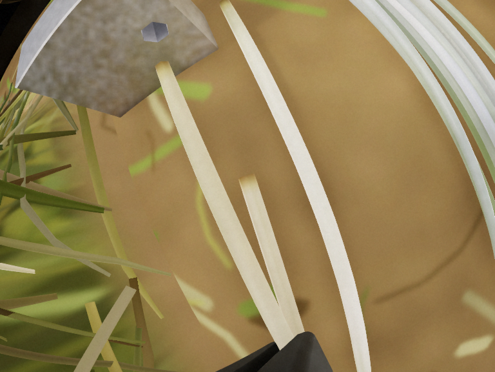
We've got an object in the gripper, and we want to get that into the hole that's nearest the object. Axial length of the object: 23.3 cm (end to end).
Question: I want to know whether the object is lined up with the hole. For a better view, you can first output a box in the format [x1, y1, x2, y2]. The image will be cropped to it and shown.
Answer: [80, 0, 270, 190]
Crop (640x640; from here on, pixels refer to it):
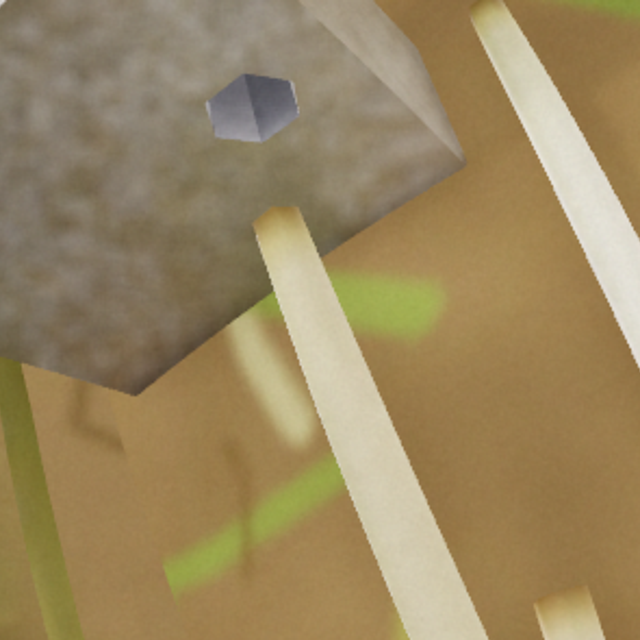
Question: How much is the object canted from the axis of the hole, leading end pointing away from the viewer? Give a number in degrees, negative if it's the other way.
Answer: -1
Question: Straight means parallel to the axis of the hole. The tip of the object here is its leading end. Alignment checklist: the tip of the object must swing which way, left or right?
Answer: right
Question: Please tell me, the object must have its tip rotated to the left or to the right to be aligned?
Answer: To the right.
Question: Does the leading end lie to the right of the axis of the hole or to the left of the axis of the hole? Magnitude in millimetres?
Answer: left, 0.4 mm
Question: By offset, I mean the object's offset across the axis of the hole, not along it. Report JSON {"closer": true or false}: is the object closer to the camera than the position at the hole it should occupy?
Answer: {"closer": false}
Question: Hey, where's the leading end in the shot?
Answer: (276, 222)
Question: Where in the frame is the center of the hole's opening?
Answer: (253, 109)
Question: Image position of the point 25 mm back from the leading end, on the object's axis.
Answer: (396, 499)
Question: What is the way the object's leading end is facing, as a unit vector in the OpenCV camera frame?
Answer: [-0.44, -0.89, 0.11]
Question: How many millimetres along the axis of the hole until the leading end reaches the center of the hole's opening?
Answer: 11.3 mm
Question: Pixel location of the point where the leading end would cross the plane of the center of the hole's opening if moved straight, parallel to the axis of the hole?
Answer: (252, 128)
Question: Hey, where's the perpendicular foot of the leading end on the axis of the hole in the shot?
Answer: (277, 203)
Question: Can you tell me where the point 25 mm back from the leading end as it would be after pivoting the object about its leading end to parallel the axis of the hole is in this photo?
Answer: (359, 511)
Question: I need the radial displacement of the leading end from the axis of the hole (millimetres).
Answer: 2.2 mm
